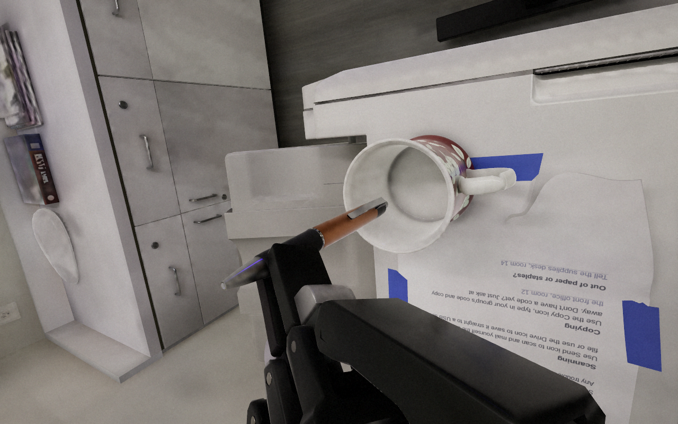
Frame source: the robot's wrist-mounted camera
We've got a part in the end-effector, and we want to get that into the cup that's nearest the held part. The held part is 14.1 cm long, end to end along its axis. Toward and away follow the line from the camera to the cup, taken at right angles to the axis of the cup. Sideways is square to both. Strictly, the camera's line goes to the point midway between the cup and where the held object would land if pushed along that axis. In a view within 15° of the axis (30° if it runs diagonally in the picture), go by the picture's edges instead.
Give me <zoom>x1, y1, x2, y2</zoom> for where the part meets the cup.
<zoom>290, 100, 540, 350</zoom>
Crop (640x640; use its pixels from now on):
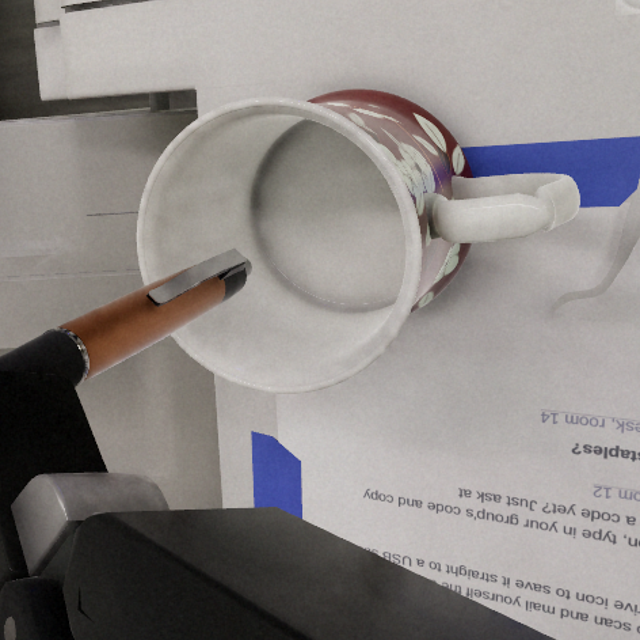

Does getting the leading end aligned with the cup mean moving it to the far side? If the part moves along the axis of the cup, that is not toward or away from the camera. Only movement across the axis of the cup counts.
Yes

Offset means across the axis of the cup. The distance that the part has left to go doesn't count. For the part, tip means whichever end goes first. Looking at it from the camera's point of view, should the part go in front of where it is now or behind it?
behind
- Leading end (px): (242, 266)
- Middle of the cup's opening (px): (266, 249)
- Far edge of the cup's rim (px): (161, 304)
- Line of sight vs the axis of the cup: 25°
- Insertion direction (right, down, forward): [0.52, -0.23, 0.82]
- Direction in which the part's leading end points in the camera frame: [0.52, -0.23, 0.82]

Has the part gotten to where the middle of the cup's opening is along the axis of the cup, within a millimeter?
No
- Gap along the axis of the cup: 31 mm
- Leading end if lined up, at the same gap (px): (225, 270)
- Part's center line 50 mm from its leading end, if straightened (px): (154, 313)
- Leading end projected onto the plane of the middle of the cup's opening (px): (283, 245)
